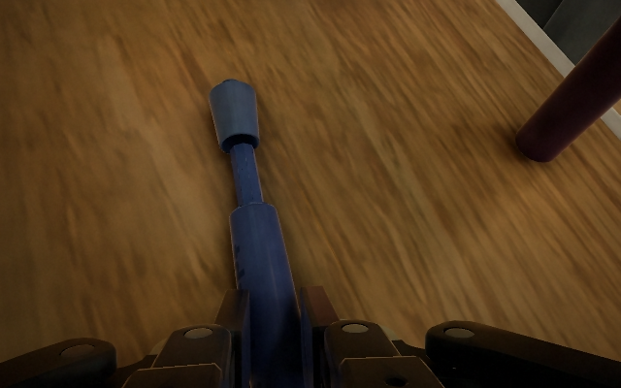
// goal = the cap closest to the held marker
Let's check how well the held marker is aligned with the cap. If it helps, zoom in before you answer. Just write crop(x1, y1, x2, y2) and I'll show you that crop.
crop(160, 80, 290, 210)
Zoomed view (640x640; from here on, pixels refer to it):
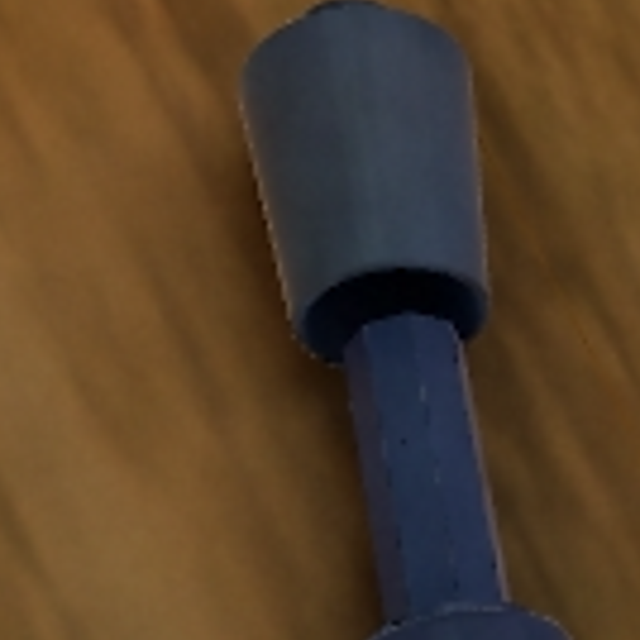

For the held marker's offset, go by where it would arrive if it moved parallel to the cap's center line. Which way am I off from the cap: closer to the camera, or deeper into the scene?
Deeper into the scene.

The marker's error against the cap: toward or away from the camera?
Away

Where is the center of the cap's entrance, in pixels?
(392, 320)

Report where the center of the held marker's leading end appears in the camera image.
(403, 347)

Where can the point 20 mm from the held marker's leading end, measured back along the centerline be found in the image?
(443, 579)

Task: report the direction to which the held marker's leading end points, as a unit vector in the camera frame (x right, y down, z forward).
[-0.21, -0.87, 0.44]

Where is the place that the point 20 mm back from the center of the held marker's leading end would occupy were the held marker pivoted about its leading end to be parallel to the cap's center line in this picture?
(440, 581)

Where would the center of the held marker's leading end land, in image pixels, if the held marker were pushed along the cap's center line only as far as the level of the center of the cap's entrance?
(400, 330)
